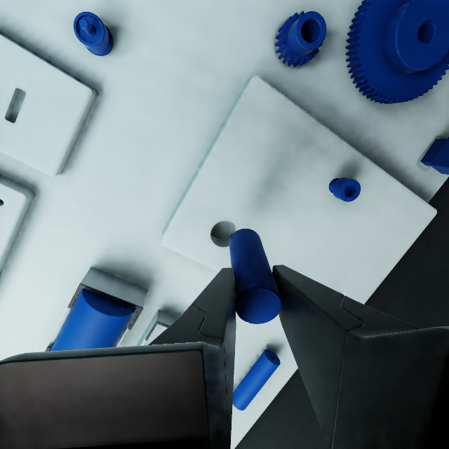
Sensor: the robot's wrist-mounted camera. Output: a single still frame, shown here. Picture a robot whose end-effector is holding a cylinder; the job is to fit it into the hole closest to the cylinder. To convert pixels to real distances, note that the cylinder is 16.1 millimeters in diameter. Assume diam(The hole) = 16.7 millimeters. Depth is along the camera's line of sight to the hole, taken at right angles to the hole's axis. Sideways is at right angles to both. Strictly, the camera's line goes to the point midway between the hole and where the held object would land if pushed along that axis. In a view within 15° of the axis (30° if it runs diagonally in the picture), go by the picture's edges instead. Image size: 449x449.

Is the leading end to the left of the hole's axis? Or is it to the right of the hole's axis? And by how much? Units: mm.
right, 8 mm

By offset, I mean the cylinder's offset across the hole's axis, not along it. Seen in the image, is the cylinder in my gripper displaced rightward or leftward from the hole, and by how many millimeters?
Rightward, 8 mm

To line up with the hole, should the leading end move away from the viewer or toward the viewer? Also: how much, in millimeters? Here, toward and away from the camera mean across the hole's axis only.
away, 1 mm

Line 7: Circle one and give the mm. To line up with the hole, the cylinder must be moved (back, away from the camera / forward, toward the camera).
Back, away from the camera, 1 mm
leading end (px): (244, 242)
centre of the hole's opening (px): (224, 234)
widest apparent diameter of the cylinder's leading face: 32 px
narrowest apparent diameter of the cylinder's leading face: 28 px
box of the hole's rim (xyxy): [210, 220, 238, 247]
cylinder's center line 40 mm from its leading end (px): (255, 290)
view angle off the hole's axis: 23 deg
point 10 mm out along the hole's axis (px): (227, 240)
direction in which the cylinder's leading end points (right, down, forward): [-0.03, -0.38, 0.92]
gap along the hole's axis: 25 mm
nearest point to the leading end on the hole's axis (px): (231, 251)
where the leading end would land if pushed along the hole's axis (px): (235, 226)
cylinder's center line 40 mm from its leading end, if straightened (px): (268, 283)
